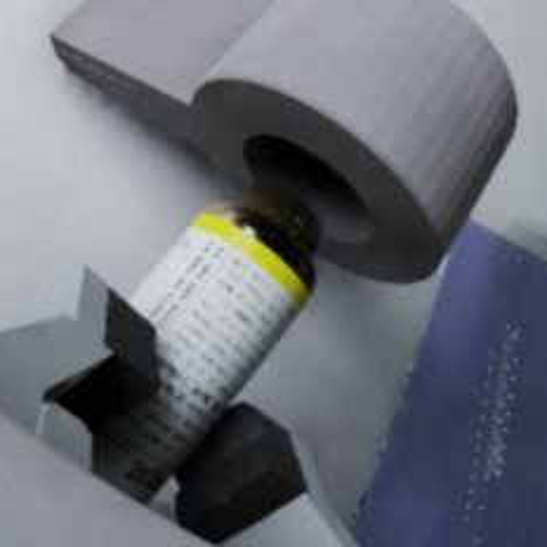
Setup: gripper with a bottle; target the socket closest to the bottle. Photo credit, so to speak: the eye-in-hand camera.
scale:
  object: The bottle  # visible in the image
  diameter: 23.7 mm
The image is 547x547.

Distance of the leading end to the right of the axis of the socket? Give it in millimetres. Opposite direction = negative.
0
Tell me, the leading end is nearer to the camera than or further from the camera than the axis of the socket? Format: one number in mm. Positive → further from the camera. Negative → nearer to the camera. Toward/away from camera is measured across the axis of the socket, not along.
+5
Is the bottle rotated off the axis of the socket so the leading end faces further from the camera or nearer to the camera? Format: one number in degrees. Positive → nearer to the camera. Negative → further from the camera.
+1
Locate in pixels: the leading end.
(289, 212)
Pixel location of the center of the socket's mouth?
(306, 191)
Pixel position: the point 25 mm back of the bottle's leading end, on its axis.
(201, 324)
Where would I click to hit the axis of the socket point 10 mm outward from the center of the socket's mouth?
(271, 235)
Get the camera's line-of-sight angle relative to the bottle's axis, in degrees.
70 degrees
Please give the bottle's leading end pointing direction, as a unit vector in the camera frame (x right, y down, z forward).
[0.62, -0.72, 0.33]
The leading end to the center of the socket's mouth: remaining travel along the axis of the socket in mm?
3 mm
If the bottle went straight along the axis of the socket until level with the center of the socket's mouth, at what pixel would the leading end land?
(298, 199)
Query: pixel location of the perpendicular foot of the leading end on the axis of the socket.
(296, 204)
